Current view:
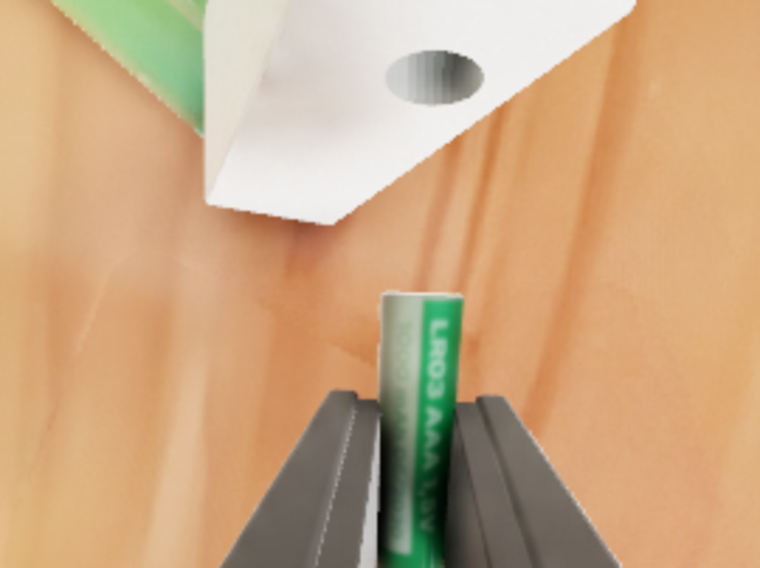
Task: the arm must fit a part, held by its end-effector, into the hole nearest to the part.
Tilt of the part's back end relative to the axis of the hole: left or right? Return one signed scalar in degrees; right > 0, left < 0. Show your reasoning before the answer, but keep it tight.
Leading end at [422, 293]
30 mm back along its center line: [411, 516]
If it were straight, that would be at [409, 529]
The difference has a component of 1.2 px right
At about 7.4 px/mm, that's 1.2 / 7.4 = 0.2 mm
Its back end leans asin(0.2 / 30) = 0° that way
=> 0
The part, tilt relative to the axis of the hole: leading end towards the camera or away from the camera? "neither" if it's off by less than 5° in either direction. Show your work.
If it were straight, the part would be seen about 81° from end-on
It's seen about 91° from end-on
Its back end leans 91 - 81 = 10° away from the camera, so its leading end points towards the camera
=> towards
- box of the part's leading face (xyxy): [379, 291, 464, 294]
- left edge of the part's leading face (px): [379, 291]
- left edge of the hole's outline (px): [384, 80]
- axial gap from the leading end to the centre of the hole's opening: 24.2 mm
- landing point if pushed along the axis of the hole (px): [433, 78]
